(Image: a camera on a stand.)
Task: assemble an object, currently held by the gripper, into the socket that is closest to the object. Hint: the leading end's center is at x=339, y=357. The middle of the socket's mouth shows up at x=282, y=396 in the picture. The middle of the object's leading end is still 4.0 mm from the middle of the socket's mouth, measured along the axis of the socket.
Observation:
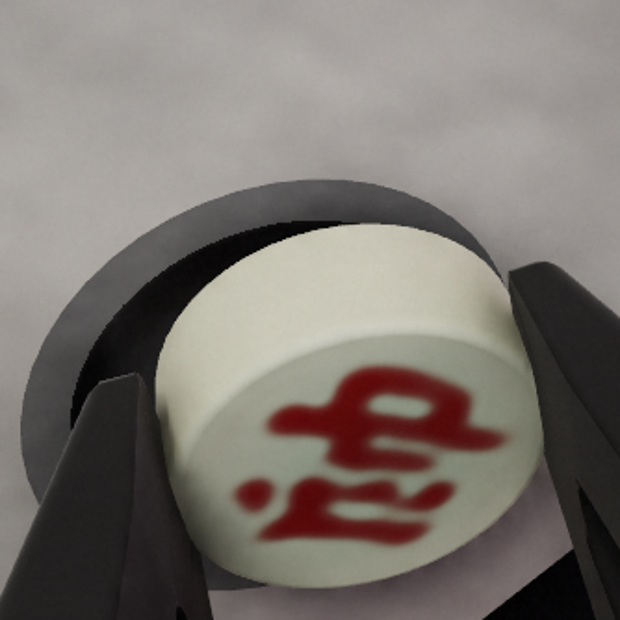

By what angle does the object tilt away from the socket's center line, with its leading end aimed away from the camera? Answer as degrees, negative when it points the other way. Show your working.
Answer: If it were straight, the object would be seen about 40° from end-on
It's seen about 46° from end-on
Its tail end leans 46 - 40 = 6° away from the camera, so its leading end points towards the camera
Answer: -6

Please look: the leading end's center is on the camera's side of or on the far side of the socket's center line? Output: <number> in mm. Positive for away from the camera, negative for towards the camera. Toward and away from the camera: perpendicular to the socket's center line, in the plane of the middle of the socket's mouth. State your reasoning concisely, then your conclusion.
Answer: Leading end at x=339, y=357, socket at x=282, y=396
Gap along the axis ≈ 4.0 mm
Pushed straight in, it lands at x=324, y=326
Its miss has a component of 46.1 px towards the camera
Scale that way ≈ 10.26 px/mm
Offset = 46.1 / 10.26 = 4.5 mm
Answer: -4.5

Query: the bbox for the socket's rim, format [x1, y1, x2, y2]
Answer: [69, 220, 473, 557]

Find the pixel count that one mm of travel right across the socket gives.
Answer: 13.5

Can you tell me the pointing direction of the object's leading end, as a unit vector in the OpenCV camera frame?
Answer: [-0.27, -0.57, 0.77]

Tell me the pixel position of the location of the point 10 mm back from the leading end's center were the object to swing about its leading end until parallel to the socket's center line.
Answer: x=380, y=444

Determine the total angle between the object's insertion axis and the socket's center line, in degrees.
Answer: 10
